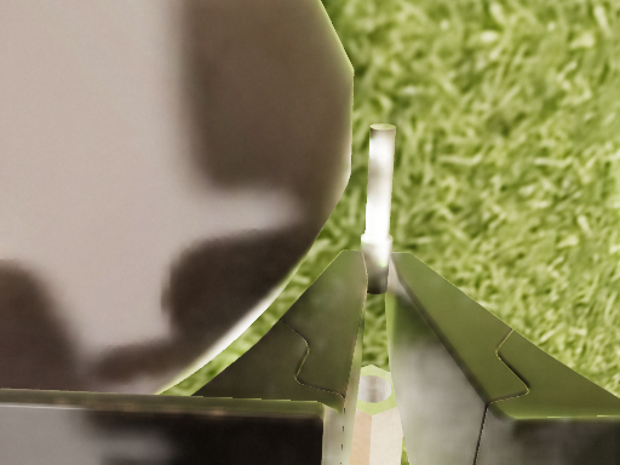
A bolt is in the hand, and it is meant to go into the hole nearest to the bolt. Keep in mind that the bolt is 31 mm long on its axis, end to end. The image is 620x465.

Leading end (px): (374, 286)
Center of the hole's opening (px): (371, 388)
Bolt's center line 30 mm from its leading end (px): (382, 132)
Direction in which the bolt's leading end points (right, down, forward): [0.00, 0.91, 0.42]
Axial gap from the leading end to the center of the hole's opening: 27 mm
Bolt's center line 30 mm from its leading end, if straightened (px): (381, 134)
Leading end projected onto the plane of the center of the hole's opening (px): (369, 393)

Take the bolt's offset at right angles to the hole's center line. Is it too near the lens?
Yes

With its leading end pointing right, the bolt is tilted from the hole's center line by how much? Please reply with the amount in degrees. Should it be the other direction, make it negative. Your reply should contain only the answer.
0

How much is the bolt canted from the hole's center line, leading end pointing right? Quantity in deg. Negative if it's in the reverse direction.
0
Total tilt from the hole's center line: 2°
